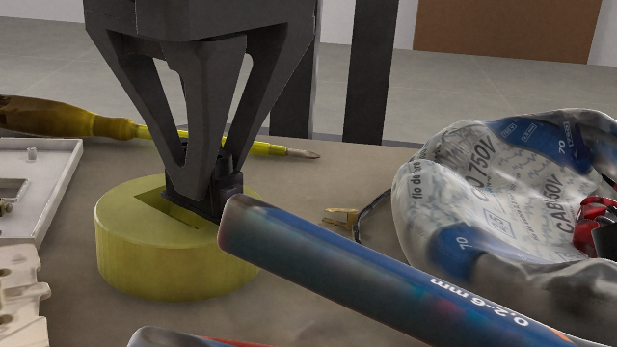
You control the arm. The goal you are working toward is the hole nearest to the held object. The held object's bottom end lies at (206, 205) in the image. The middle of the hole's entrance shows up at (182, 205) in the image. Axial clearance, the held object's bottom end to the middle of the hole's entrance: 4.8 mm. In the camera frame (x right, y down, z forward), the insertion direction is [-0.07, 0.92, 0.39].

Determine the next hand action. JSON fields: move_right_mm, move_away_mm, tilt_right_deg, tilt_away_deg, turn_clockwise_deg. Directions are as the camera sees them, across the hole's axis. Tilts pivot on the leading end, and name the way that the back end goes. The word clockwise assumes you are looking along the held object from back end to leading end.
{"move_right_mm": -10.6, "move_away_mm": 10.0, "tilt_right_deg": 1, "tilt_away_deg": 0, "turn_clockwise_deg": -1}
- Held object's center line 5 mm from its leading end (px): (206, 194)
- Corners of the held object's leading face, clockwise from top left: (159, 197), (192, 185), (255, 214), (222, 228)
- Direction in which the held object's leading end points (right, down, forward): [-0.06, 0.92, 0.39]
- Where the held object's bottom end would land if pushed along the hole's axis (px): (206, 215)
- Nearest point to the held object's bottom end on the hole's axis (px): (182, 195)
